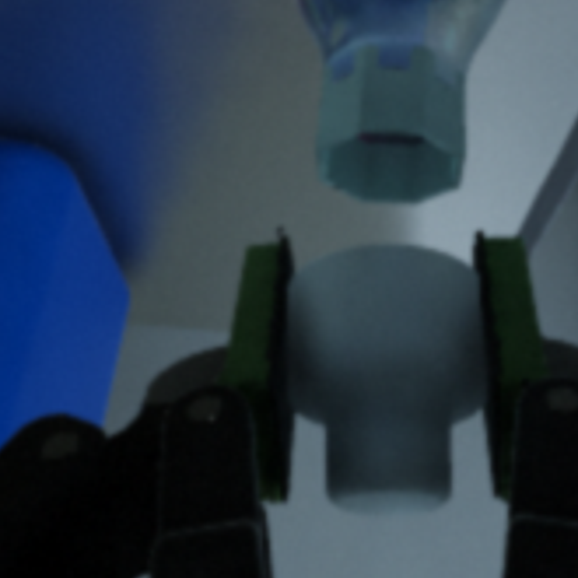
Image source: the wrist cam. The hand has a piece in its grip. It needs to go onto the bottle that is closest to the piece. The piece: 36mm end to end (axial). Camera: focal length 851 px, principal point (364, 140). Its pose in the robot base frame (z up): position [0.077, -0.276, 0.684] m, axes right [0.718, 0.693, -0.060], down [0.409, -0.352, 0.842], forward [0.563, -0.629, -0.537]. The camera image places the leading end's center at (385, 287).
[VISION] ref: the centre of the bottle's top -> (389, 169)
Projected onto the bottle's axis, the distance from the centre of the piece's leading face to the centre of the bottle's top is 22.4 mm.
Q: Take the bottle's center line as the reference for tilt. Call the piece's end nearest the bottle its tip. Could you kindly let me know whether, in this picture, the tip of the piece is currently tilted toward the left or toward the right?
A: The tip is tilted toward the left.

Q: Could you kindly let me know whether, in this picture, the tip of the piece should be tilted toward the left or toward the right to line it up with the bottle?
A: The tip should be tilted toward the right.

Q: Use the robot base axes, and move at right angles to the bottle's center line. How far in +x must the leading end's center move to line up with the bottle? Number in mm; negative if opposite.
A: -2.5

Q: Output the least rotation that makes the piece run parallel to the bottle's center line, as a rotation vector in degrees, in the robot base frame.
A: [5, 0, 0]

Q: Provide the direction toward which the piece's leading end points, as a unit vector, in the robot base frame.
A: [0.00, -0.08, -1.00]

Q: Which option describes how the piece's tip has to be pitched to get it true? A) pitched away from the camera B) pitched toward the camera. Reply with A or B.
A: B

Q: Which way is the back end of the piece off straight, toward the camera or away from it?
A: Toward the camera, by 3°.

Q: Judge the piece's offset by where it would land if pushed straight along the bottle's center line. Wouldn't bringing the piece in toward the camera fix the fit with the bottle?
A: Yes

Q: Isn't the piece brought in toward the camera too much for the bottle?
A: No

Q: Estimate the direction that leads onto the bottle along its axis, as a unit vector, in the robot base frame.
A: [0.00, 0.00, -1.00]

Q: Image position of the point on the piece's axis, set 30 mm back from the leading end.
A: (388, 463)

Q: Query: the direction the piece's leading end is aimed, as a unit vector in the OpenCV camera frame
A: [0.00, -0.81, 0.59]

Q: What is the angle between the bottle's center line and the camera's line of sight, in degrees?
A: 59°

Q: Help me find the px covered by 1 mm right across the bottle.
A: 5.3

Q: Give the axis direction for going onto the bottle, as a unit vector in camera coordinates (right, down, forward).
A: [0.06, -0.84, 0.54]

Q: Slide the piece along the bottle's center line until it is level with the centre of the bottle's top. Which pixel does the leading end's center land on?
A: (391, 177)

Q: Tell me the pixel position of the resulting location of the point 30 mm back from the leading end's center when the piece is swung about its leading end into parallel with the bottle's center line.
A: (376, 466)
